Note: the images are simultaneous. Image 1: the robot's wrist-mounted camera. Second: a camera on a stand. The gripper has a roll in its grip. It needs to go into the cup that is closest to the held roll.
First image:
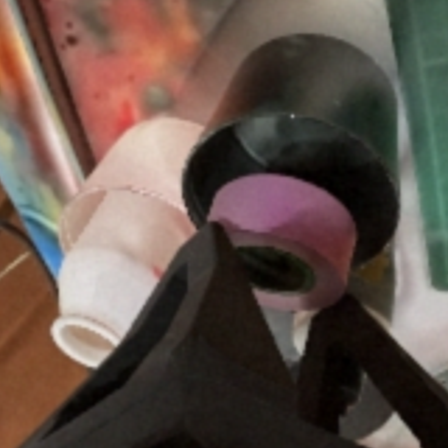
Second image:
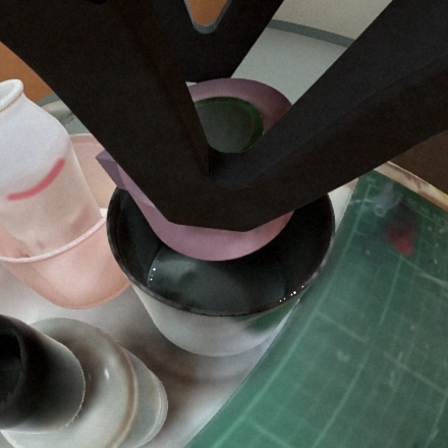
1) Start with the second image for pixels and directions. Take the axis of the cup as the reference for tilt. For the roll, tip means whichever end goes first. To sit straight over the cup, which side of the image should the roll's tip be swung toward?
Left

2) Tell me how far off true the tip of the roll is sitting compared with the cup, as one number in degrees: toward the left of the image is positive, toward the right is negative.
-12°

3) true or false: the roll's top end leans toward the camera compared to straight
true

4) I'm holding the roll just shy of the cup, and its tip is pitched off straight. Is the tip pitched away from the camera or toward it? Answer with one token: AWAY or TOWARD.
AWAY
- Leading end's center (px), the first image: (284, 220)
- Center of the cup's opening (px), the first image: (288, 206)
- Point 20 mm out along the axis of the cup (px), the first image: (276, 253)
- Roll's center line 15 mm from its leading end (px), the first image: (272, 264)
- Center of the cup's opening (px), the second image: (221, 201)
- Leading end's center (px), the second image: (220, 185)
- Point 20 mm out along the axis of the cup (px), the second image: (221, 141)
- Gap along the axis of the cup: 6.1 mm
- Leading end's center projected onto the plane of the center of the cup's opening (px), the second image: (220, 201)
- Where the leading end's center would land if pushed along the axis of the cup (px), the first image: (288, 206)
